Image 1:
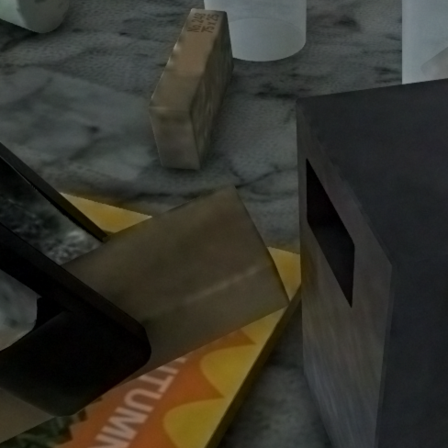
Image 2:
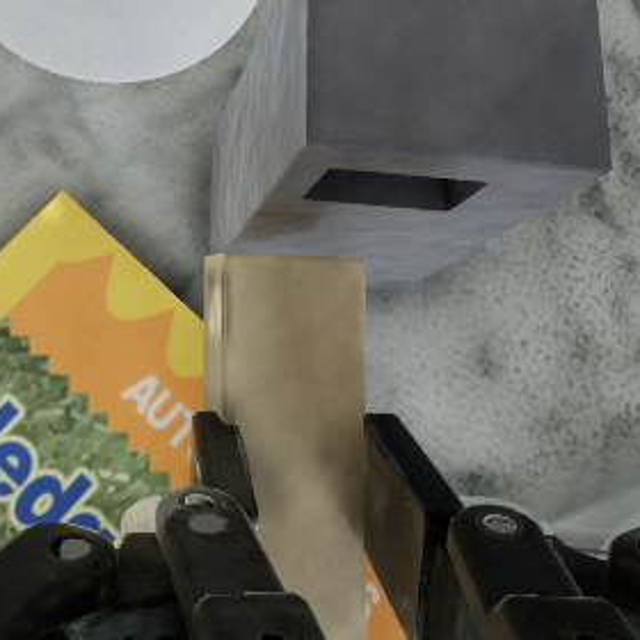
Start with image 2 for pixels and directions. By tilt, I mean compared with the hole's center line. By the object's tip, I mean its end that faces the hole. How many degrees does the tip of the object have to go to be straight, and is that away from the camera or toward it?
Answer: 14°, away from the camera
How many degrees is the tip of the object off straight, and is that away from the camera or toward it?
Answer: 14°, toward the camera
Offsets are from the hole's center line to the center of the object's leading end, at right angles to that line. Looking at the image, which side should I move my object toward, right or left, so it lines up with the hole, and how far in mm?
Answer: Right, 18.8 mm
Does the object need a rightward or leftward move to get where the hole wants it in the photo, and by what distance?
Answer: Rightward, 18.8 mm
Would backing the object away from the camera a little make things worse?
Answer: Yes
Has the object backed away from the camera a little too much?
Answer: Yes
